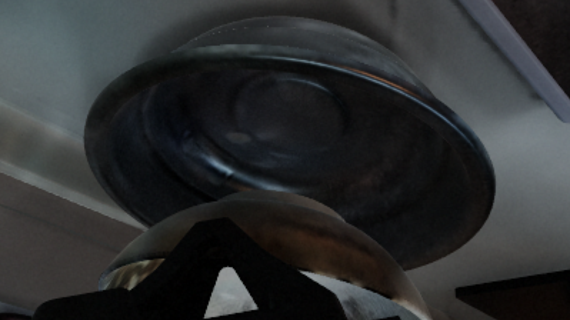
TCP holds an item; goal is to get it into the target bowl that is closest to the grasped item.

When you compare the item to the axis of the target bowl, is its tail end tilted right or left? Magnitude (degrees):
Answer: right, 1°

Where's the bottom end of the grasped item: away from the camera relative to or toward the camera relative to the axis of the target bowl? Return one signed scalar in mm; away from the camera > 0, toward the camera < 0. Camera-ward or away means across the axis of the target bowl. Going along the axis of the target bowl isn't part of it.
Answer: 23.1

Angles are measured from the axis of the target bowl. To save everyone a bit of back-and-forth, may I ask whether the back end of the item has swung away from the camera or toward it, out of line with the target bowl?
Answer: Toward

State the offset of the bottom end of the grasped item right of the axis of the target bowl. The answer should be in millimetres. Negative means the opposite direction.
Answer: 2.4
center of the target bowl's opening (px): (277, 210)
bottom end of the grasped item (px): (277, 231)
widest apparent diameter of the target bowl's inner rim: 387 px
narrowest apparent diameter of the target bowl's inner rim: 199 px
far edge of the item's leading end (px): (272, 260)
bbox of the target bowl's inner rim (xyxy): [95, 69, 478, 277]
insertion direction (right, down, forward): [0.17, -0.83, 0.54]
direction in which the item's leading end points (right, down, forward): [0.15, -0.80, 0.59]
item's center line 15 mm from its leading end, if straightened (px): (273, 252)
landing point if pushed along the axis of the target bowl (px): (278, 227)
